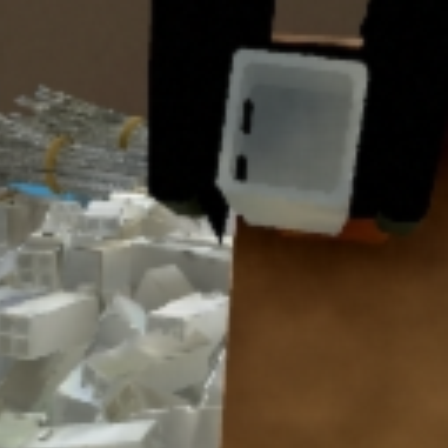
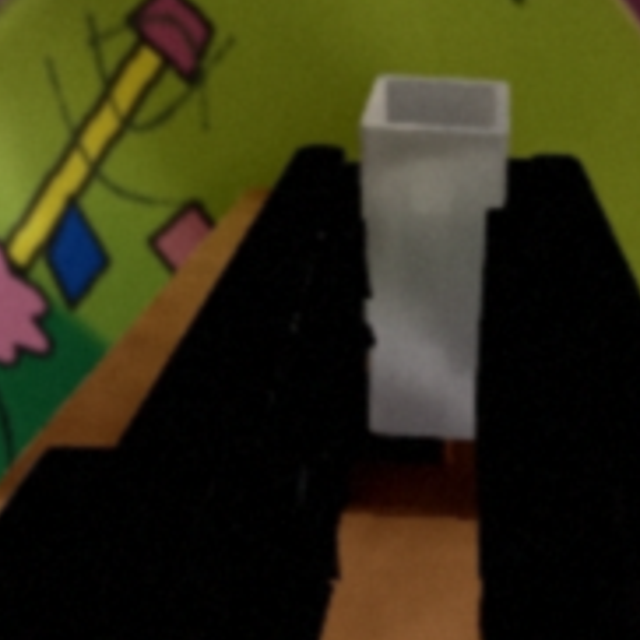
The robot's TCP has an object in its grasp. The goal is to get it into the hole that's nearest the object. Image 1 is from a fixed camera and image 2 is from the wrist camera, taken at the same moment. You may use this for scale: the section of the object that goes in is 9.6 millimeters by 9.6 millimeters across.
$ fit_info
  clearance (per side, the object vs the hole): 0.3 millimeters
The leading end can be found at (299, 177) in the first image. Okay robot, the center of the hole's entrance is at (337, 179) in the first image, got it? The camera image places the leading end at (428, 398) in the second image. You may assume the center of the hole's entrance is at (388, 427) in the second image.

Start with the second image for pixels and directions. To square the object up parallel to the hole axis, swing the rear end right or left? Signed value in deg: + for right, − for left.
1
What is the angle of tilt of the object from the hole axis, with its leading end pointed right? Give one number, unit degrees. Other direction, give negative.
1
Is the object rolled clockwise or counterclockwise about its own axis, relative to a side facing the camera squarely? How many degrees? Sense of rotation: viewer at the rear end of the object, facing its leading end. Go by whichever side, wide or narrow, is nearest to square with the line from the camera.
3 degrees clockwise
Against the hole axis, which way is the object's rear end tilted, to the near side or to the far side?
Near side
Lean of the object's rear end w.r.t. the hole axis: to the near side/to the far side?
Near side
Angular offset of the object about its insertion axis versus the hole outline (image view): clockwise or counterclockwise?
clockwise
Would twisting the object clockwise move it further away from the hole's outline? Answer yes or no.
Yes
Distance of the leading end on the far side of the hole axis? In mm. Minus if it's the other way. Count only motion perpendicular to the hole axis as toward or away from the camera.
-0.3
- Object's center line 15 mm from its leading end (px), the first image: (295, 151)
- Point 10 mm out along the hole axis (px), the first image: (331, 193)
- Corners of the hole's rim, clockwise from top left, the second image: (333, 395), (449, 400), (450, 464), (318, 458)
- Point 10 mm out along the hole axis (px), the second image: (393, 314)
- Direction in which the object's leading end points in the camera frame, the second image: [-0.04, 0.90, 0.44]
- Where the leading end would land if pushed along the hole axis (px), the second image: (426, 431)
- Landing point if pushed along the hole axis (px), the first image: (302, 173)
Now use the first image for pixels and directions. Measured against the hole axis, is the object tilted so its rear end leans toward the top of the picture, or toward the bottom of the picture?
Up
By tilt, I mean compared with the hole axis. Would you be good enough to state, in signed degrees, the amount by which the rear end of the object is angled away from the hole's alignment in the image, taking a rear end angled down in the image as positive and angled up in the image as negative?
-13°
